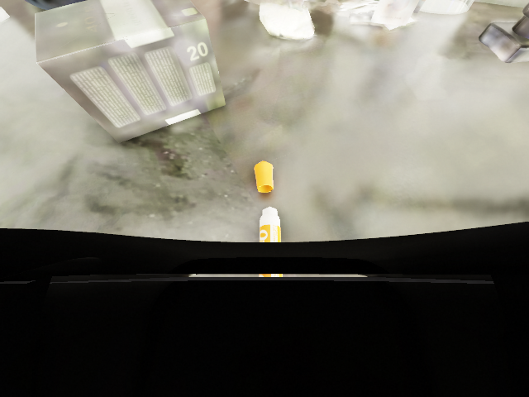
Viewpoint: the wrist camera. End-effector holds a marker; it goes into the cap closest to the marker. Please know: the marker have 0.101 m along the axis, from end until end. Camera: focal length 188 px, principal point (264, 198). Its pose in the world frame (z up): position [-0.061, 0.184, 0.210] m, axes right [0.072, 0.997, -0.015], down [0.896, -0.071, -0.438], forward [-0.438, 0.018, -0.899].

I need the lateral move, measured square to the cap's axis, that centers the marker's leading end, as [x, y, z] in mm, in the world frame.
[0.0, -2.5, -3.0]
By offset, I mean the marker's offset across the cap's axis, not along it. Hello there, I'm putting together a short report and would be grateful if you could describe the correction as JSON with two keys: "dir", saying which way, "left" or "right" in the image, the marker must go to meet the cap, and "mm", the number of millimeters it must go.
{"dir": "left", "mm": 3}
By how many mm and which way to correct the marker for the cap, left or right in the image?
3 mm left
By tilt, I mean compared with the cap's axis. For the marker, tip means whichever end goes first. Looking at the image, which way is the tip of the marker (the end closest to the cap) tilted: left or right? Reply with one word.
right
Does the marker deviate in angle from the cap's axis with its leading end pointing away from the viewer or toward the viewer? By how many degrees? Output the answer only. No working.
away, 4.6 degrees
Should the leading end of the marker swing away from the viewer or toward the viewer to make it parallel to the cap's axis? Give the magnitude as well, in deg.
toward, 4.6 degrees
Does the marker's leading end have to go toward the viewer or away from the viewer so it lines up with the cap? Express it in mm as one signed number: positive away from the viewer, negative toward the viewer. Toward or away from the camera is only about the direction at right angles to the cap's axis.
3
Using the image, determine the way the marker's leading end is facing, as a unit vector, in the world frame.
[-0.99, 0.07, -0.08]
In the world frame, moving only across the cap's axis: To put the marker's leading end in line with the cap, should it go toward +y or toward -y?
-y
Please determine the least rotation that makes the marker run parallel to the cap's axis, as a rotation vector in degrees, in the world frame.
[0, 4, 4]
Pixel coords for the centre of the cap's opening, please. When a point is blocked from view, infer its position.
(265, 188)
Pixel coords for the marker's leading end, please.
(269, 206)
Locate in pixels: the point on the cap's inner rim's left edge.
(257, 189)
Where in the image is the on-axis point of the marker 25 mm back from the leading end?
(270, 234)
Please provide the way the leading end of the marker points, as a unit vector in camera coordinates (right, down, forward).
[0.00, -0.86, 0.50]
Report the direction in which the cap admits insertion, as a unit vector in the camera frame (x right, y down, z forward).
[-0.07, -0.90, 0.44]
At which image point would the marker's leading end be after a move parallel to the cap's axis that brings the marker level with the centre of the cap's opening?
(267, 187)
